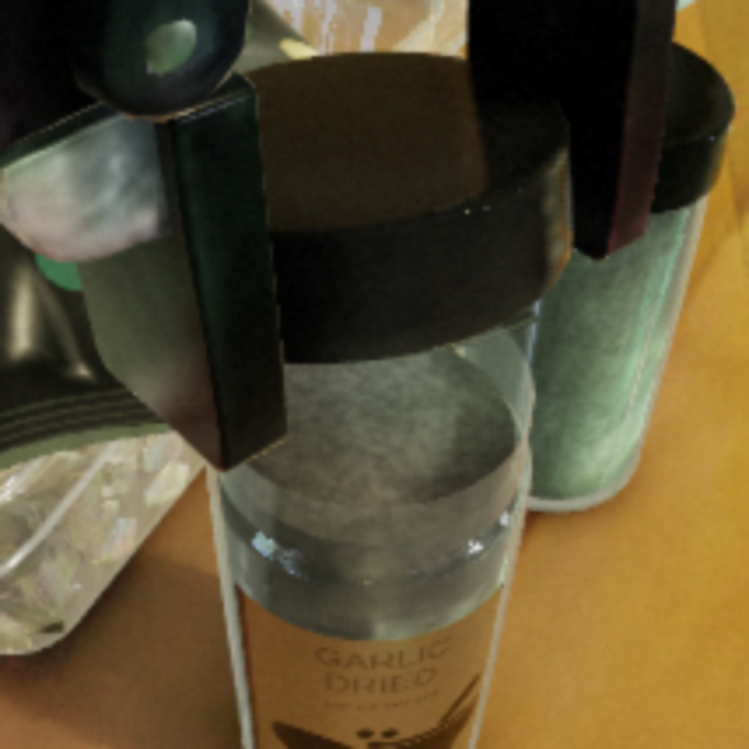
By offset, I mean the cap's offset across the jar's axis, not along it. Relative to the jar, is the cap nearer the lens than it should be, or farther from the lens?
Nearer

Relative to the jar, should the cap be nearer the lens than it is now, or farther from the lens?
Farther

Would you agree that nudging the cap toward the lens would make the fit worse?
Yes

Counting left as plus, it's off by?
2.4 mm

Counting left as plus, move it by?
-2.4 mm

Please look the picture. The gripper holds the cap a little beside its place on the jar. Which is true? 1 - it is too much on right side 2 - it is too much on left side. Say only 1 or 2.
2

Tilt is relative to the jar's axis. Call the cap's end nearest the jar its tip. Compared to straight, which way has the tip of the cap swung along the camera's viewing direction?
Toward the camera

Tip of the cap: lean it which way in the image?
Left
